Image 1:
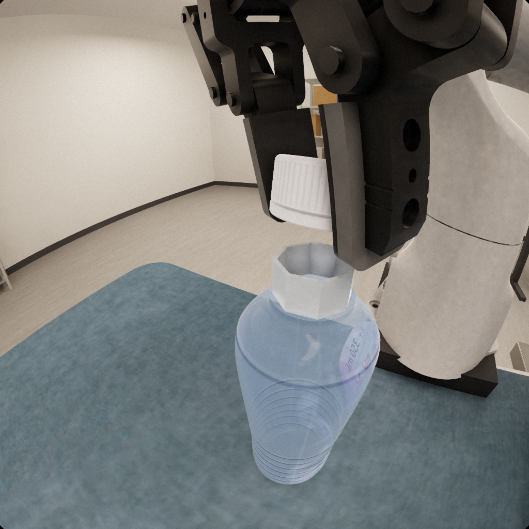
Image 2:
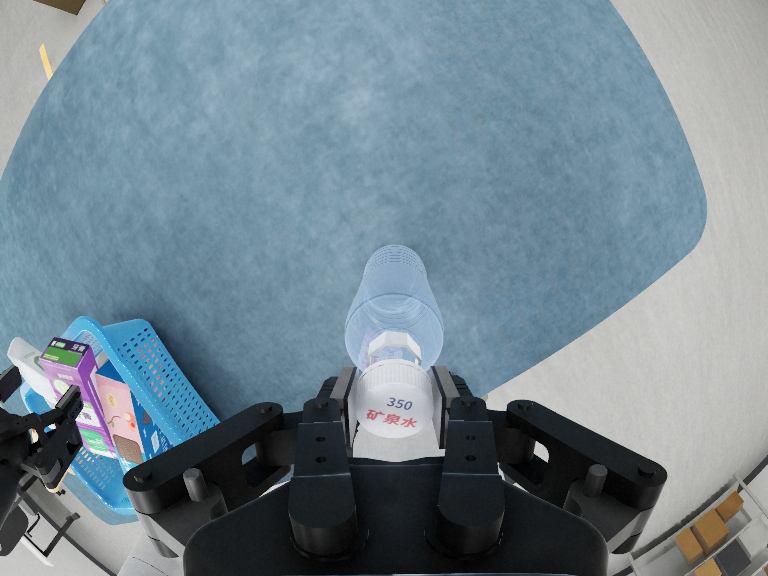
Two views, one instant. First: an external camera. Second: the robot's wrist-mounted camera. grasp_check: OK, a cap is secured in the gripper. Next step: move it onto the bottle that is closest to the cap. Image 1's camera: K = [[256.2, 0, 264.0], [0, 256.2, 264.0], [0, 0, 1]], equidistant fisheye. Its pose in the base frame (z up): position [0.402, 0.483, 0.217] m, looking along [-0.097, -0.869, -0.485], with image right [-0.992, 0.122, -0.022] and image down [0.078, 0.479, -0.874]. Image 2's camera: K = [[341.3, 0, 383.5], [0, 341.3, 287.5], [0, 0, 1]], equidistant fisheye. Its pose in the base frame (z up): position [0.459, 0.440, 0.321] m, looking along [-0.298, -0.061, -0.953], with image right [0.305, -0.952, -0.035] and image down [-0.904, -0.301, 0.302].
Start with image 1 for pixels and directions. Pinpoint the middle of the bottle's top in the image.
(315, 259)
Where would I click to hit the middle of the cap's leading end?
(323, 216)
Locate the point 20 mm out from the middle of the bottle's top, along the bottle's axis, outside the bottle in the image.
(319, 197)
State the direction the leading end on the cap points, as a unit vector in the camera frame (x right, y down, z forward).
[-0.08, 0.90, 0.42]
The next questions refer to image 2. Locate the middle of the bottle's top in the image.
(393, 367)
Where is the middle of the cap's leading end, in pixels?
(394, 387)
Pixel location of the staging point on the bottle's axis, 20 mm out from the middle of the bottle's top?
(393, 391)
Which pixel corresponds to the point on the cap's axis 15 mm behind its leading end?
(394, 411)
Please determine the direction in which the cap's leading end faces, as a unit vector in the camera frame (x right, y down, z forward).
[0.01, -0.42, 0.91]
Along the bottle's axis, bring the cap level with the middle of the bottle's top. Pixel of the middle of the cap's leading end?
(394, 371)
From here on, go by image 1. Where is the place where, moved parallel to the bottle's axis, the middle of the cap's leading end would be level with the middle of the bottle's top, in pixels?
(320, 256)
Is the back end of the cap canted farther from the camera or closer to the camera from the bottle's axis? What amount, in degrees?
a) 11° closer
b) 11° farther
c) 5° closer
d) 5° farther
d
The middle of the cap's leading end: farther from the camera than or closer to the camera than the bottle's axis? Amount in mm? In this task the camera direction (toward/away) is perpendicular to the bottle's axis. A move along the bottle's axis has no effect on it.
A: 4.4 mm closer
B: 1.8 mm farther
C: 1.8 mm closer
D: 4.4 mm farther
B
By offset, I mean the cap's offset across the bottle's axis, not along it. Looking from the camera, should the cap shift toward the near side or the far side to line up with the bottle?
Near side
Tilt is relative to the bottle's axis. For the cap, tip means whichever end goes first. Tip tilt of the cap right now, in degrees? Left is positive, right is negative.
+5°
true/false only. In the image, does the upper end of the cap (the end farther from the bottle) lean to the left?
false
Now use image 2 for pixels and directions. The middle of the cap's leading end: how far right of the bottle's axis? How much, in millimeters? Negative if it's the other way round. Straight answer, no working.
0.5
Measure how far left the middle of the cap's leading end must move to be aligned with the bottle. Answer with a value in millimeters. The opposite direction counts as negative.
0.5
